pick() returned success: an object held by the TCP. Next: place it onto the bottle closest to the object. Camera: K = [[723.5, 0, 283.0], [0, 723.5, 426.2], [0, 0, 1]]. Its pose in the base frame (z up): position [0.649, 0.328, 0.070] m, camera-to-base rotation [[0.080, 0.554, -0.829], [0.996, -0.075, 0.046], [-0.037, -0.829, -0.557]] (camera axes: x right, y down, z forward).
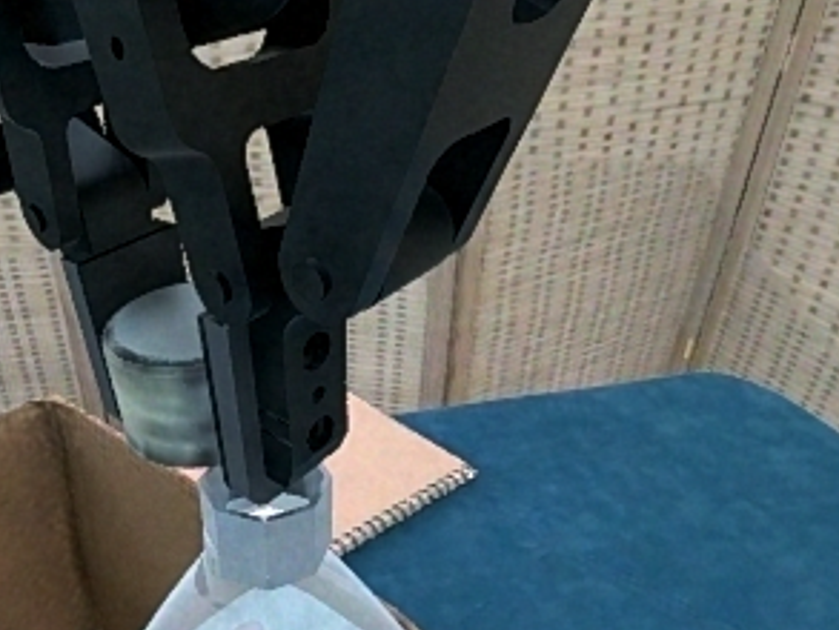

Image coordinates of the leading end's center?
(207, 414)
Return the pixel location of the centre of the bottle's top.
(264, 477)
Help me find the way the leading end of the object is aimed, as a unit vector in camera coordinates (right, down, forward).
[0.09, 0.79, 0.60]
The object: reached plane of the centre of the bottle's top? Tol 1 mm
no
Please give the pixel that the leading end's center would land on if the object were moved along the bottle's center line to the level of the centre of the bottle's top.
(213, 463)
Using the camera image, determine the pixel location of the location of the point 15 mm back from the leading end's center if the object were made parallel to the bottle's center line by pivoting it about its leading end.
(199, 345)
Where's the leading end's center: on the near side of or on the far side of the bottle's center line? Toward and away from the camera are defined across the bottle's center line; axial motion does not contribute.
far side
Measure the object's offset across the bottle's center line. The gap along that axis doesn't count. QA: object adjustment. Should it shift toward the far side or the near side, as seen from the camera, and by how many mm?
Near side, 6.2 mm
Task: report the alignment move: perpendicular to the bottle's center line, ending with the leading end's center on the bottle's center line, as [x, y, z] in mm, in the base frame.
[5.9, 10.1, 0.0]
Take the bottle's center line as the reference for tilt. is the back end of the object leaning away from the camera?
no
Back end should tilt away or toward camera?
away
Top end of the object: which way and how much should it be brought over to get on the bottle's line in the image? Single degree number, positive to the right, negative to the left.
3°
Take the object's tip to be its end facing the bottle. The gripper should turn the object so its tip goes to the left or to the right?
So the tip goes to the left.
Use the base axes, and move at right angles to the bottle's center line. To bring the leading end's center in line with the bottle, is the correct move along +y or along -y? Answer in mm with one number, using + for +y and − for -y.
10.1
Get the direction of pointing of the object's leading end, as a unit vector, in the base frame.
[-0.05, 0.06, -1.00]
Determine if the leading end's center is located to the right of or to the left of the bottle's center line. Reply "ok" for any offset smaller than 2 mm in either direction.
left
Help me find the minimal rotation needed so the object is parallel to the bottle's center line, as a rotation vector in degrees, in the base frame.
[-3, -3, 0]
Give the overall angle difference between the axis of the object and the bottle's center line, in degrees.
4
